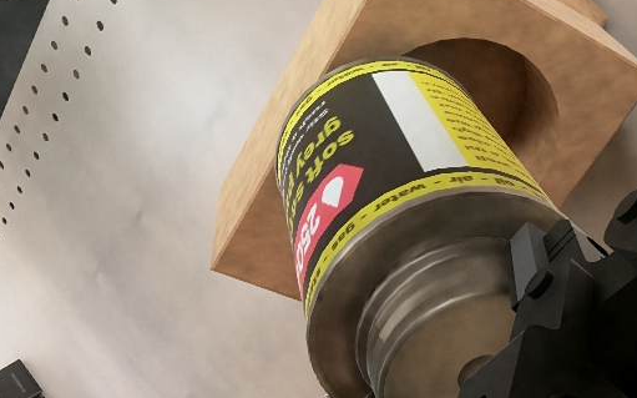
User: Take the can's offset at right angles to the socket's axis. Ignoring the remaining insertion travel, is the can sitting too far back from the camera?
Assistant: No.
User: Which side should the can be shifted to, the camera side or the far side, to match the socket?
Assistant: The far side, 7.5 mm.
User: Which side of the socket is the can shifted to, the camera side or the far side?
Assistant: The camera side, 7.5 mm.
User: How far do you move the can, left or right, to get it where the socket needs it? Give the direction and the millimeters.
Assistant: 23.2 mm right
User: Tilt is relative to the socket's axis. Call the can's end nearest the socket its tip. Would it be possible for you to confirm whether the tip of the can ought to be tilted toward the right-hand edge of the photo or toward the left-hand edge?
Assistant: It ought to be tilted toward the right-hand edge.
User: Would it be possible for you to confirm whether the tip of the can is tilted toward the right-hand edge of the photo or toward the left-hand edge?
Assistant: It is tilted toward the left-hand edge.
